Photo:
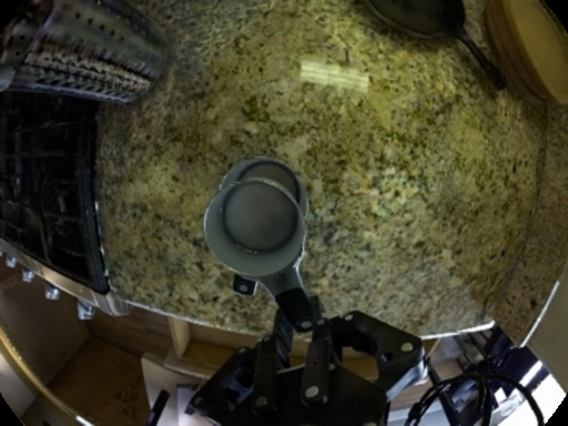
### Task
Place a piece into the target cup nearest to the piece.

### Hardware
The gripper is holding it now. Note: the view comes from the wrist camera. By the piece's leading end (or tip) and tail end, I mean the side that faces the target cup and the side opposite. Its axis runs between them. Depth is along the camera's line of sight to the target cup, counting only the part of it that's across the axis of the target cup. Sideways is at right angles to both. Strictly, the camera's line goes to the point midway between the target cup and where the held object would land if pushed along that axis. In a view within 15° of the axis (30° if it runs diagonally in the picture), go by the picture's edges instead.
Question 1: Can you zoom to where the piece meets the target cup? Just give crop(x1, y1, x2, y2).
crop(180, 160, 350, 330)
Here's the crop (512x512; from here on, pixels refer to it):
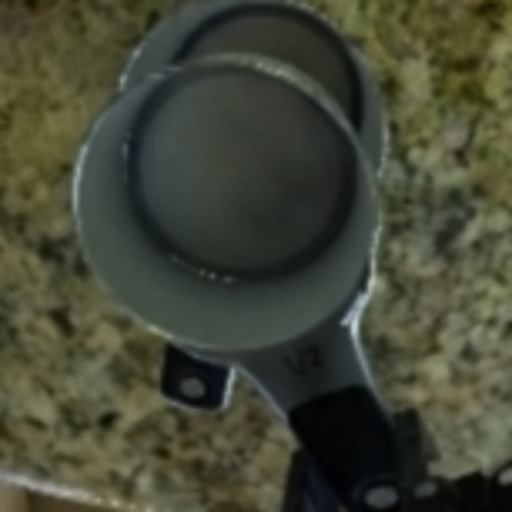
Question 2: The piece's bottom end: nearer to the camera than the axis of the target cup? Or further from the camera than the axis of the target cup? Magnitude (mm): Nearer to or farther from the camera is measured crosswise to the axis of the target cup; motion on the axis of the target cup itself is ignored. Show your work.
Leading end at (238, 173), target cup at (246, 131)
Gap along the axis ≈ 26.6 mm
Pushed straight in, it lands at (250, 149)
Its miss has a component of 12.9 px further from the camera
Scale that way ≈ 3.12 px/mm
Offset = 12.9 / 3.12 = 4.1 mm
=> 4.1 mm further
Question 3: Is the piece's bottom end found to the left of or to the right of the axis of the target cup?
Right
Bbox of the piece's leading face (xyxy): [122, 54, 359, 282]
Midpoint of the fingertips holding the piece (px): (368, 456)
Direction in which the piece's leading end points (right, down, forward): [0.02, -0.27, 0.96]
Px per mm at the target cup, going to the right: 3.2
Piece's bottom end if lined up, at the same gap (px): (233, 154)
